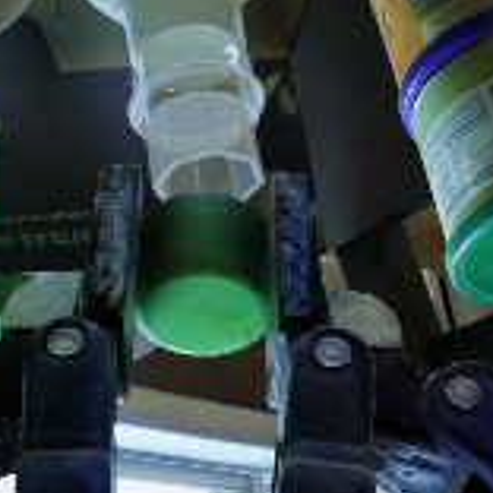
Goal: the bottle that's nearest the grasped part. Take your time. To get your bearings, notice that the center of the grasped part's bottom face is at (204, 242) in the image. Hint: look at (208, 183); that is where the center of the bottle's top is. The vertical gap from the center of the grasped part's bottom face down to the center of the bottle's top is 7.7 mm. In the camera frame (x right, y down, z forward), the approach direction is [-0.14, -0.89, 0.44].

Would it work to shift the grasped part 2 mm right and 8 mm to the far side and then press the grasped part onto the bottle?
Not yet. That move goes the wrong way. Tilt the grasped part's tail end 8 deg right and 15 deg to the far side, pivoting on its leading end. Shift the grasped part 2 mm right and 8 mm to the near side. Then guide it straight on.
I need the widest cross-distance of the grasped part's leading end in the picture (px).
139 px
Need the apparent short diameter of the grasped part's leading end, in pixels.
97 px
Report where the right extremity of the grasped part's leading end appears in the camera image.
(274, 238)
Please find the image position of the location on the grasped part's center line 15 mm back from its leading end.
(201, 304)
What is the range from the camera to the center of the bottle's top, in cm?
16.7 cm
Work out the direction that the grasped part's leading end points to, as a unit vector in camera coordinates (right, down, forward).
[0.01, -0.75, 0.66]
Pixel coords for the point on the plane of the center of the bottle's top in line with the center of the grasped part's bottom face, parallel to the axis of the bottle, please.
(199, 207)
